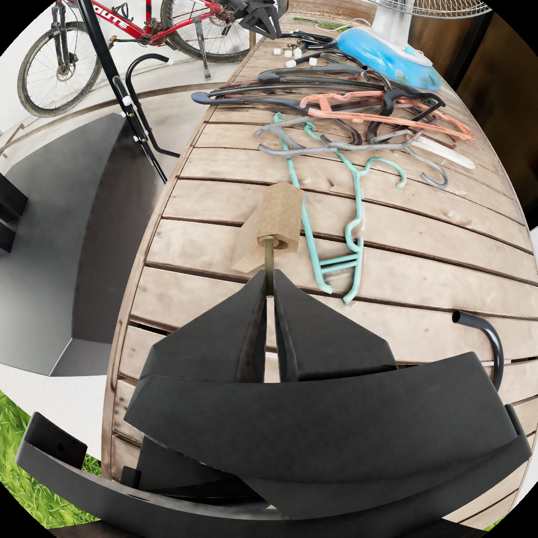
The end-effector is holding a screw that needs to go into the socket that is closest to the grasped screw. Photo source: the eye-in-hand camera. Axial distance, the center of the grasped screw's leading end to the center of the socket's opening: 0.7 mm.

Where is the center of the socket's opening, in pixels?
[277, 244]
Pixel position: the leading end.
[268, 238]
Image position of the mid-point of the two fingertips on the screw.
[269, 280]
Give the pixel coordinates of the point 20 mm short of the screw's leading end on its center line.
[269, 274]
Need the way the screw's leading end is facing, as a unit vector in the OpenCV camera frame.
[-0.02, -0.93, 0.36]
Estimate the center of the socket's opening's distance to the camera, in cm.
12.9 cm
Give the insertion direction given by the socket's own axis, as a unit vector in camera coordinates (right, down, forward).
[0.14, -0.93, 0.34]
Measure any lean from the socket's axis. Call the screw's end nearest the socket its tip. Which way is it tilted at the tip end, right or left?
left
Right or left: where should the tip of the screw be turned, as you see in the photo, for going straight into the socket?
right
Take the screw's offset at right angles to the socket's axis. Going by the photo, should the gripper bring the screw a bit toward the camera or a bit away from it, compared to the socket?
A bit away from the camera, 7 mm.
